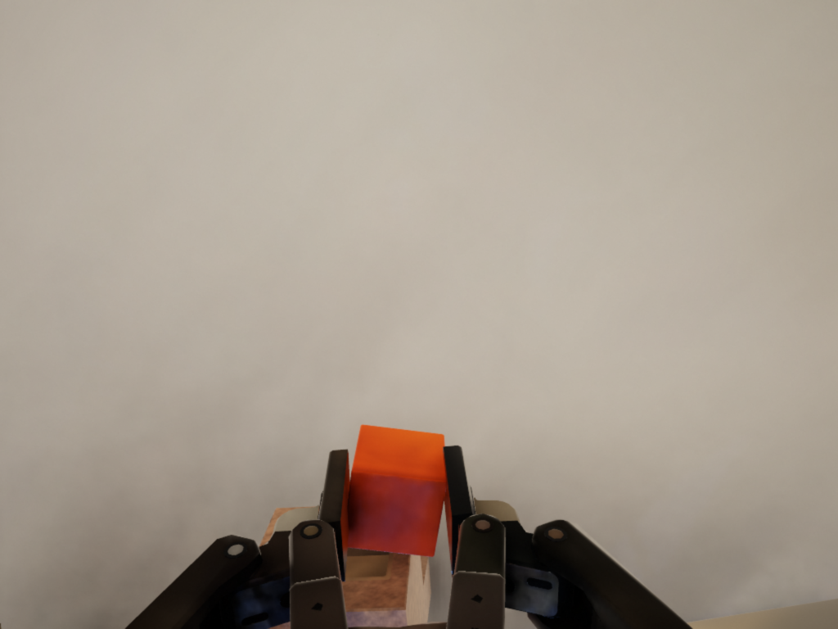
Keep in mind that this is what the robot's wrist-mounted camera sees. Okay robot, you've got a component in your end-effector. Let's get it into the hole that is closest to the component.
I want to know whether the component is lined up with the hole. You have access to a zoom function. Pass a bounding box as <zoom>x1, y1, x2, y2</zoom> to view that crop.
<zoom>210, 329, 510, 629</zoom>
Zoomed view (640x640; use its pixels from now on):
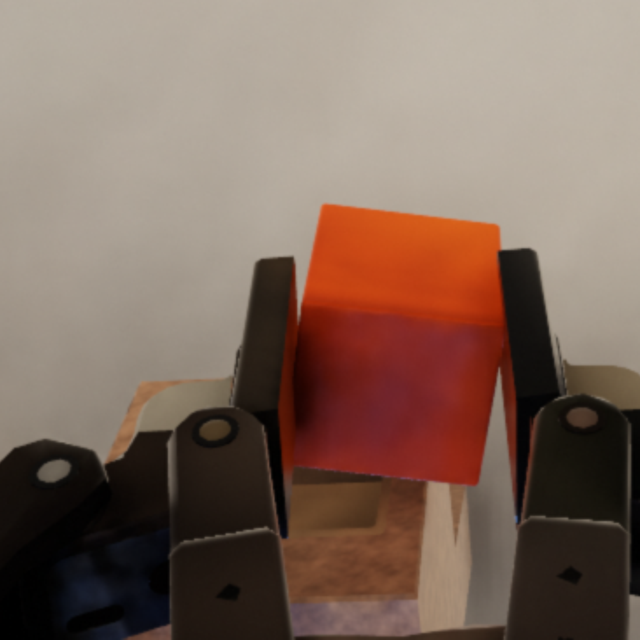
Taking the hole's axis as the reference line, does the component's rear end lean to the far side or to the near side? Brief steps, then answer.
If it were straight, the component would be seen about 54° from end-on
It's seen about 52° from end-on
Its rear end leans 54 - 52 = 2° to the near side, so its leading end points to the far side
Answer: Near side
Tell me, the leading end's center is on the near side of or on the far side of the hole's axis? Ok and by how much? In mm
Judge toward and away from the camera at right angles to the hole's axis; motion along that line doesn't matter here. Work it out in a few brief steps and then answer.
Leading end at (385, 415), hole at (291, 463)
Gap along the axis ≈ 14.3 mm
Pushed straight in, it lands at (393, 488)
Its miss has a component of 41.8 px to the near side
Scale that way ≈ 3.91 px/mm
Offset = 41.8 / 3.91 = 10.7 mm
Answer: 10.7 mm to the near side
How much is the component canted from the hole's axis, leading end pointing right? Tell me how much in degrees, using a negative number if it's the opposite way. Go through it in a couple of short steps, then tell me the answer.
Leading end at (385, 415)
20 mm back along its center line: (400, 309)
If it were straight, that would be at (373, 307)
The difference has a component of 26.8 px right
At about 6.37 px/mm, that's 26.8 / 6.37 = 4.2 mm
Its rear end leans asin(4.2 / 20) = 12° that way, so its leading end points left
Answer: -12
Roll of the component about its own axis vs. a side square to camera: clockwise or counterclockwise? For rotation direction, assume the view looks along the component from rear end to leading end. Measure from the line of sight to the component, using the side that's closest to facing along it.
Counterclockwise
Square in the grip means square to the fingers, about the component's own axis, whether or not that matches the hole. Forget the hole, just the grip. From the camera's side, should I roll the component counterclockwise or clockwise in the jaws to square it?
counterclockwise
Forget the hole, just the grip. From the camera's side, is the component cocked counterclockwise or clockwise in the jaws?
clockwise
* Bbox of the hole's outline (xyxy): [177, 401, 393, 534]
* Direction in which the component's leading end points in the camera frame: [-0.13, 0.94, 0.32]
